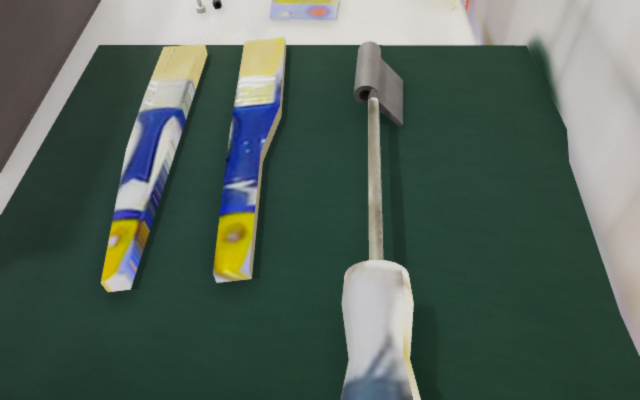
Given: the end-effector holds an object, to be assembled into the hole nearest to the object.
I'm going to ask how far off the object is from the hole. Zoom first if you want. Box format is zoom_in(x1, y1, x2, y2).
zoom_in(330, 50, 430, 150)
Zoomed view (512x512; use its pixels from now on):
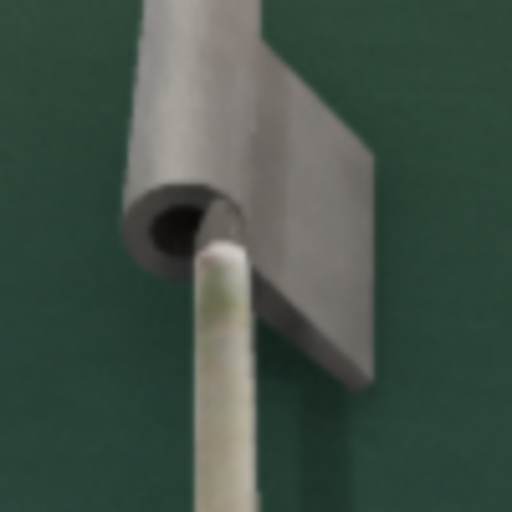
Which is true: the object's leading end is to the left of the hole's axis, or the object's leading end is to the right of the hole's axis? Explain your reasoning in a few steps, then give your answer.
Leading end at (220, 205), hole at (184, 232)
Gap along the axis ≈ 2.6 mm
Pushed straight in, it lands at (221, 190)
Its miss has a component of 34.2 px to the right
Scale that way ≈ 9.0 px/mm
Offset = 34.2 / 9.0 = 3.8 mm
Answer: Right
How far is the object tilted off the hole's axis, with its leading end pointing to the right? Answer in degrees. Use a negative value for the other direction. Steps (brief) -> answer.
Leading end at (220, 205)
30 mm back along its center line: (227, 391)
If it were straight, that would be at (208, 391)
The difference has a component of 19.2 px to the right
At about 9.82 px/mm, that's 19.2 / 9.82 = 2.0 mm
Its back end leans asin(2.0 / 30) = 4° that way, so its leading end points to the left
Answer: -4
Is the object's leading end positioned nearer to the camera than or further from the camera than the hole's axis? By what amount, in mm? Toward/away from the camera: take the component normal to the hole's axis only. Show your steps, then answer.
Leading end at (220, 205), hole at (184, 232)
Gap along the axis ≈ 2.6 mm
Pushed straight in, it lands at (221, 190)
Its miss has a component of 44.3 px nearer to the camera
Scale that way ≈ 7.21 px/mm
Offset = 44.3 / 7.21 = 6.1 mm
Answer: 6.1 mm nearer
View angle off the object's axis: 38 degrees
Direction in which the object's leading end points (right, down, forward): [0.05, -0.78, 0.63]
